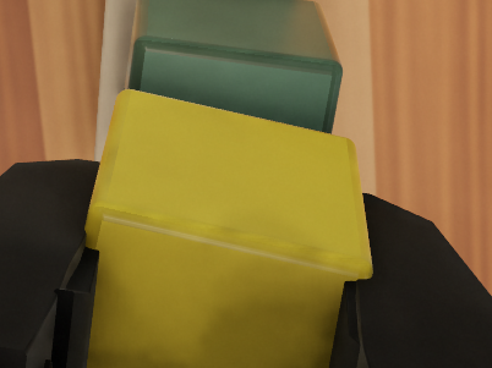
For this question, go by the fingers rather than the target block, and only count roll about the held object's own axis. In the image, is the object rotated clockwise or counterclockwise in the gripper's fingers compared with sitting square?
clockwise

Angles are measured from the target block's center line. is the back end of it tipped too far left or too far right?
left

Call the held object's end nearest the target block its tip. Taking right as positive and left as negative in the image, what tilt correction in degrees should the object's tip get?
-4°

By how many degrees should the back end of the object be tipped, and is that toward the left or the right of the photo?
4°, toward the right.

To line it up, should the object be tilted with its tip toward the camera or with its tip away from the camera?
Tilt it 3° with its tip away from the camera.

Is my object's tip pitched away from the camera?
No.

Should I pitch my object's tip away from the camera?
Yes.

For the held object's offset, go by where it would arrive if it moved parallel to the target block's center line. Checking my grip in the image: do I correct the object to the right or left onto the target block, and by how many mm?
Right, 2.1 mm

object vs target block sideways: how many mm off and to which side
2.1 mm, left

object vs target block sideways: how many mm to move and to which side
2.1 mm, right

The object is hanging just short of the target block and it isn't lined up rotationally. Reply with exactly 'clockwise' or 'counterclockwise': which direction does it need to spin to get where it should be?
counterclockwise
